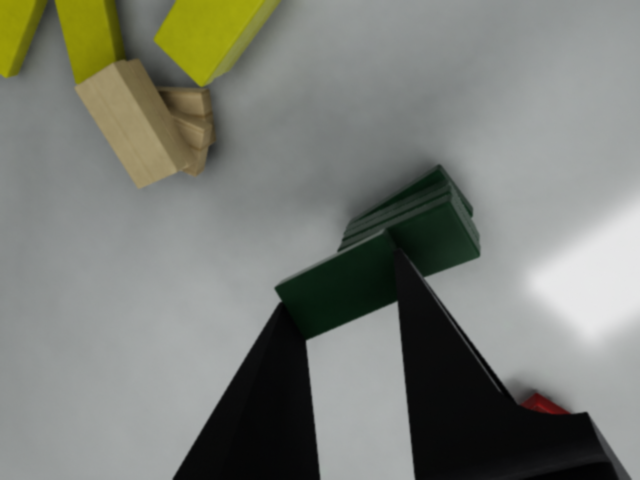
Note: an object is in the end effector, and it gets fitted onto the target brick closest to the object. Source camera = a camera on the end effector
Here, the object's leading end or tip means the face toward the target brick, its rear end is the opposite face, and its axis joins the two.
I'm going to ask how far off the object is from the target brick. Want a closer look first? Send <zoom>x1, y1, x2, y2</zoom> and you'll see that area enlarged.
<zoom>200, 120, 560, 480</zoom>
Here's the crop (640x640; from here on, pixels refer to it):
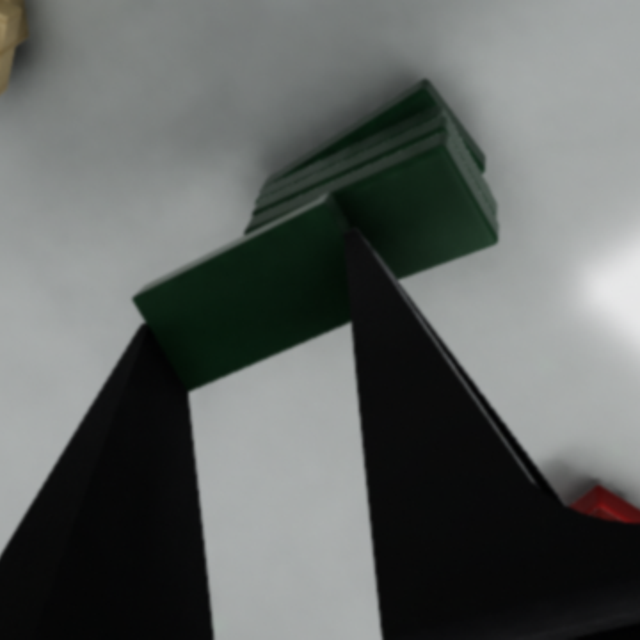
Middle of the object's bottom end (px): (261,289)
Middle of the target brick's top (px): (364,239)
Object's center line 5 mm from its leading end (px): (254,299)
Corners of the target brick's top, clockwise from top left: (239,233), (443,144), (501,245), (297,320)
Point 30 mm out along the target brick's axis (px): (334,338)
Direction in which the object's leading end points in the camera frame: [0.29, -0.29, 0.91]
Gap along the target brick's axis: 6.6 mm
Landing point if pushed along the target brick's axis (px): (269,270)
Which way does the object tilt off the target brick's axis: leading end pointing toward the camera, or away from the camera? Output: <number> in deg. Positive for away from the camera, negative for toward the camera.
+12
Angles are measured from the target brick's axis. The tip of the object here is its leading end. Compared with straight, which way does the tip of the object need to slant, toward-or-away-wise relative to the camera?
Toward the camera
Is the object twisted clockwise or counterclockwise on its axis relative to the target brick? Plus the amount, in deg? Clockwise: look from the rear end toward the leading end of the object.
Counterclockwise, 1°
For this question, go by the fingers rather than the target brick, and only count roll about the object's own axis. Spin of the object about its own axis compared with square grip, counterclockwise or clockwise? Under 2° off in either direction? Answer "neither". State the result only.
neither
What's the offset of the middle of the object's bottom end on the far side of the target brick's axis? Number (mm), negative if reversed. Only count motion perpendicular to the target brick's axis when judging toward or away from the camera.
+14.2
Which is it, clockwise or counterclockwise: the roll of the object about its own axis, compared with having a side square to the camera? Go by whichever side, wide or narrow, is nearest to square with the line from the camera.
Clockwise
